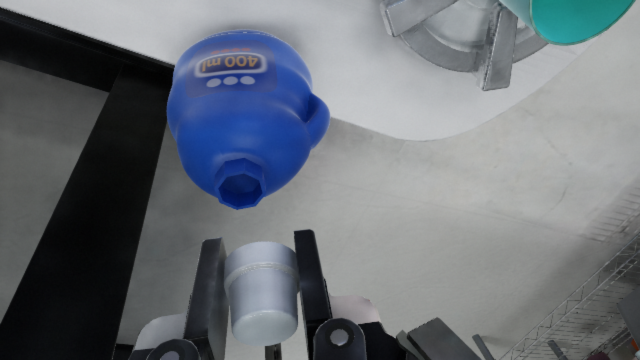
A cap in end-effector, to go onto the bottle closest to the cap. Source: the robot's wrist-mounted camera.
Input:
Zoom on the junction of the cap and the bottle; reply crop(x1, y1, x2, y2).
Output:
crop(140, 130, 370, 360)
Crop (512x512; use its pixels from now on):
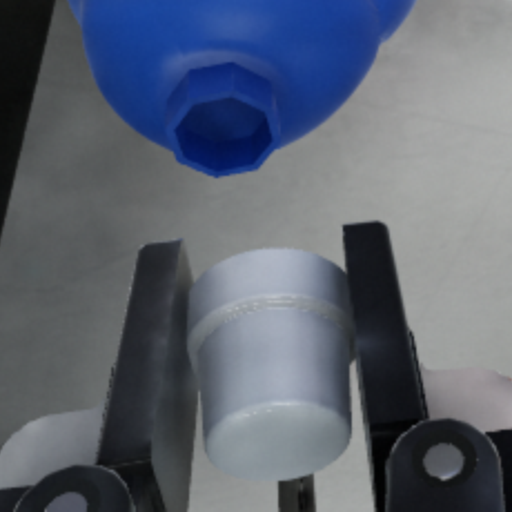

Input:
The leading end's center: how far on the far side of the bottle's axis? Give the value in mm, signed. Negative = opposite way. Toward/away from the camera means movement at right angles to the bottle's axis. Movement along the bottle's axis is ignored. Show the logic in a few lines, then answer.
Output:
Leading end at [271, 301], bottle at [223, 135]
Gap along the axis ≈ 33.4 mm
Pushed straight on, it lands at [262, 154]
Its miss has a component of 19.7 px away from the camera
Scale that way ≈ 4.35 px/mm
Offset = 19.7 / 4.35 = 4.5 mm
So: +4.5

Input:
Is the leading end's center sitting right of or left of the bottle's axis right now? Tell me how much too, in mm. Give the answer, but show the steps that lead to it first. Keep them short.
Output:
Leading end at [271, 301], bottle at [223, 135]
Gap along the axis ≈ 33.4 mm
Pushed straight on, it lands at [262, 154]
Its miss has a component of 38.4 px right
Scale that way ≈ 5.81 px/mm
Offset = 38.4 / 5.81 = 6.6 mm
So: 6.6 mm right

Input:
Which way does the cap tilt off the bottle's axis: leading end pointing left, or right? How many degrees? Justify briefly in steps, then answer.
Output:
Leading end at [271, 301]
20 mm back along its center line: [278, 421]
If it were straight, that would be at [278, 419]
The difference has a component of 0.8 px right
At about 7.61 px/mm, that's 0.8 / 7.61 = 0.1 mm
Its back end leans asin(0.1 / 20) = 0° that way
So: 0 degrees

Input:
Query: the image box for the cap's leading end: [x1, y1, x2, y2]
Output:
[185, 245, 354, 351]

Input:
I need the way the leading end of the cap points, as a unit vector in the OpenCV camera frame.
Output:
[-0.15, -0.65, 0.75]
